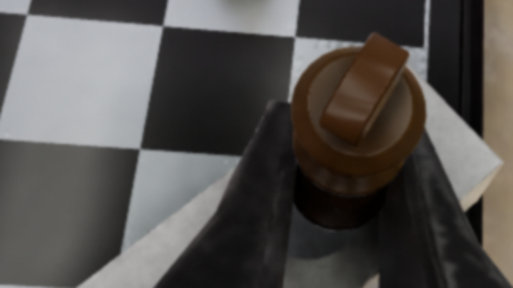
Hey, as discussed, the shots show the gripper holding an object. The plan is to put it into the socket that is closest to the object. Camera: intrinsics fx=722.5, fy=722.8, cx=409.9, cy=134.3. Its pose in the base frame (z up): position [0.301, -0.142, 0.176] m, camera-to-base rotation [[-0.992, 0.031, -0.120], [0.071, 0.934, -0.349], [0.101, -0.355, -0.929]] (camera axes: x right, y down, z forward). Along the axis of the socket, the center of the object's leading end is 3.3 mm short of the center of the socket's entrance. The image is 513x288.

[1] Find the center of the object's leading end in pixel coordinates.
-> (338, 184)
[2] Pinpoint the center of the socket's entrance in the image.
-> (309, 206)
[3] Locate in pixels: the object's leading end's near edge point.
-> (340, 232)
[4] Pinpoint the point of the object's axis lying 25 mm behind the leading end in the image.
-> (348, 148)
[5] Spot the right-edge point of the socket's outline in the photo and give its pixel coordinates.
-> (363, 204)
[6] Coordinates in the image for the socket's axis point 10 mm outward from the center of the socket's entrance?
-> (308, 191)
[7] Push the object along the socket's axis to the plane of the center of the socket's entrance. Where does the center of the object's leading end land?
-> (338, 190)
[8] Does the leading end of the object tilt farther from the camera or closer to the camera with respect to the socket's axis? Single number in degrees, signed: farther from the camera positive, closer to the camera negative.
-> 5
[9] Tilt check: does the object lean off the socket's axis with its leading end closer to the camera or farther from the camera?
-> farther
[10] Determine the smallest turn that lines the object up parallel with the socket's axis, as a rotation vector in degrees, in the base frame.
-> [5, 3, 0]
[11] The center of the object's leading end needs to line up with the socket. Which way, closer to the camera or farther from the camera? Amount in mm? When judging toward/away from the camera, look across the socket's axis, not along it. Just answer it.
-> 2.9 mm closer
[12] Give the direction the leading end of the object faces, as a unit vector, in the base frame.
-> [0.05, -0.08, -1.00]
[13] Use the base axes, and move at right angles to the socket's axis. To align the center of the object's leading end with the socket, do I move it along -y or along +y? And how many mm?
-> 2.9 mm +y
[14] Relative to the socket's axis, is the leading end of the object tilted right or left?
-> left
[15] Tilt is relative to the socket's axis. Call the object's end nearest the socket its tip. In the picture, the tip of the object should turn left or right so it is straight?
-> right
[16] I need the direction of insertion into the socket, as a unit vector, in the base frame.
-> [0.00, 0.00, -1.00]
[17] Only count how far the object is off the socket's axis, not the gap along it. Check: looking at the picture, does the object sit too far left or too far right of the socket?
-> Too far right
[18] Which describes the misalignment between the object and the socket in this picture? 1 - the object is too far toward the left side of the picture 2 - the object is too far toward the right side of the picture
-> 2
